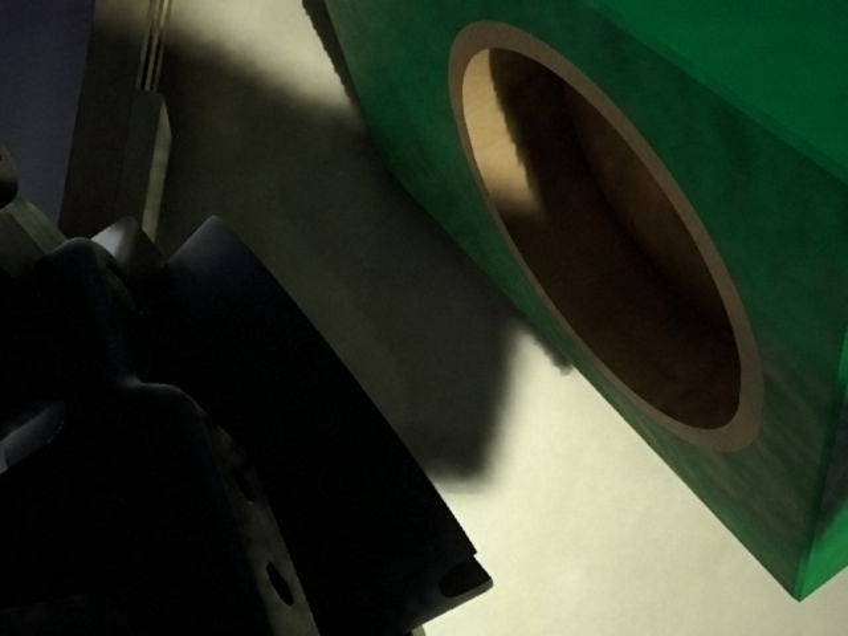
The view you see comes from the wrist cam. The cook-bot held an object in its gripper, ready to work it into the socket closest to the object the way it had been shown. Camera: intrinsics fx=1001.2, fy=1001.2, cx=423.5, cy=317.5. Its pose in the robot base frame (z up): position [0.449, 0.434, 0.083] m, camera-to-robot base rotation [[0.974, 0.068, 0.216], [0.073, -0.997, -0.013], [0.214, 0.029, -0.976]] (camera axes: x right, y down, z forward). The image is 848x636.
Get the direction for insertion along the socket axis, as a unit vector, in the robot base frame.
[0.80, 0.59, 0.00]

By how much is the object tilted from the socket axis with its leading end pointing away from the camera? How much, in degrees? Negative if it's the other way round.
0

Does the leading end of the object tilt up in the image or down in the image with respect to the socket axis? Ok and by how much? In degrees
4 deg up

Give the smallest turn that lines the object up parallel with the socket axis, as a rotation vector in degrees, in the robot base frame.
[1, -1, -4]
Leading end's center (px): (349, 402)
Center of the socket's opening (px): (587, 246)
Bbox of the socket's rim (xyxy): [462, 47, 740, 428]
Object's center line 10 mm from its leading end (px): (290, 446)
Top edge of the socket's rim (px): (467, 65)
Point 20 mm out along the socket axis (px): (474, 320)
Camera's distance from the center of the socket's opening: 14.7 cm
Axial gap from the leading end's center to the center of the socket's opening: 41 mm
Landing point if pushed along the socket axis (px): (588, 245)
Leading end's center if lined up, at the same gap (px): (349, 402)
